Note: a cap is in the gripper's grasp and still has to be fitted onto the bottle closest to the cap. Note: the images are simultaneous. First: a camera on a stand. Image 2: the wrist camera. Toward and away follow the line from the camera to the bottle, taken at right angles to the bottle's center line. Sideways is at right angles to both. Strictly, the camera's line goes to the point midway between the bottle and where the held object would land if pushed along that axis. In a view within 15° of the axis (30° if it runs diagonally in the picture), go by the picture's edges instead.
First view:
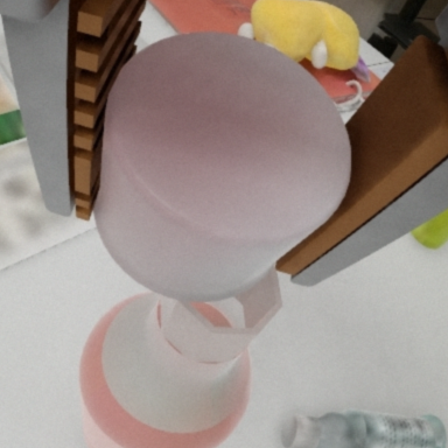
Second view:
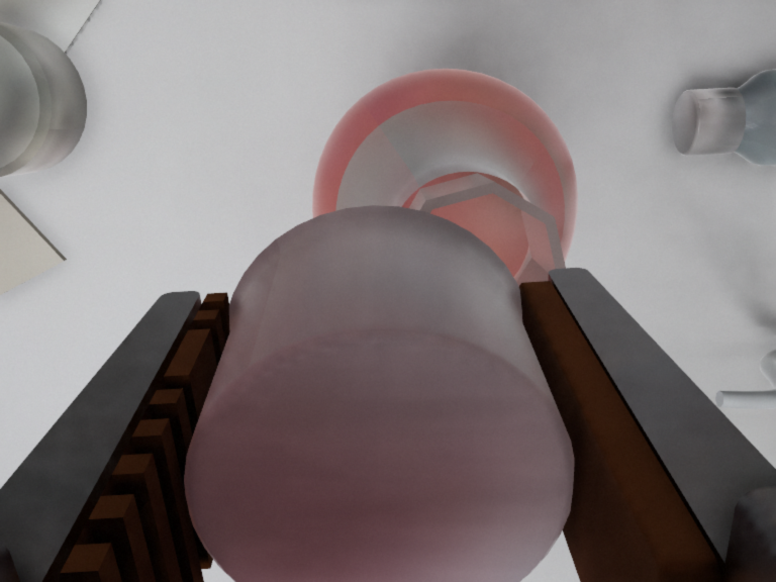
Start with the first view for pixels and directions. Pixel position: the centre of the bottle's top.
(230, 283)
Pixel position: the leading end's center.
(195, 202)
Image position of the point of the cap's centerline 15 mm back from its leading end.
(222, 151)
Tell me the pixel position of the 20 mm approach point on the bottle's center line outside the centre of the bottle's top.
(266, 229)
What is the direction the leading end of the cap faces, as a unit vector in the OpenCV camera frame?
[-0.28, 0.42, 0.86]
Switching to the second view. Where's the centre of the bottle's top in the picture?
(479, 271)
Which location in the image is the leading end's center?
(377, 350)
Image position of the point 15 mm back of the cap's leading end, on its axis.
(380, 442)
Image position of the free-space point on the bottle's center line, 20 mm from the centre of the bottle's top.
(502, 308)
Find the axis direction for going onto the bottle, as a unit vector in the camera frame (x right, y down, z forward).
[0.00, -0.23, 0.97]
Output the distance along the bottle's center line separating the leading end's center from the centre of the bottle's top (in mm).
24.5
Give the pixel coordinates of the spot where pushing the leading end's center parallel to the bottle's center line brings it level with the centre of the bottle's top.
(381, 295)
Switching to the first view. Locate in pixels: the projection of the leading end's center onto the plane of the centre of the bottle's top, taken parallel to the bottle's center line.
(164, 276)
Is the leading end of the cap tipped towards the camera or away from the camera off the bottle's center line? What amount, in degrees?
12° away
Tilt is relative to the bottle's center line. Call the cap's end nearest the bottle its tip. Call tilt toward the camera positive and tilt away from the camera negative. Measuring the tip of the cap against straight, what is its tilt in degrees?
-12°
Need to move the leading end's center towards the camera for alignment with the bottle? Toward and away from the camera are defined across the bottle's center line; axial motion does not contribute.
no
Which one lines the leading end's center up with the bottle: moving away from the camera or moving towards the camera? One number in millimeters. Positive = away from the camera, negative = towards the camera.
6.3
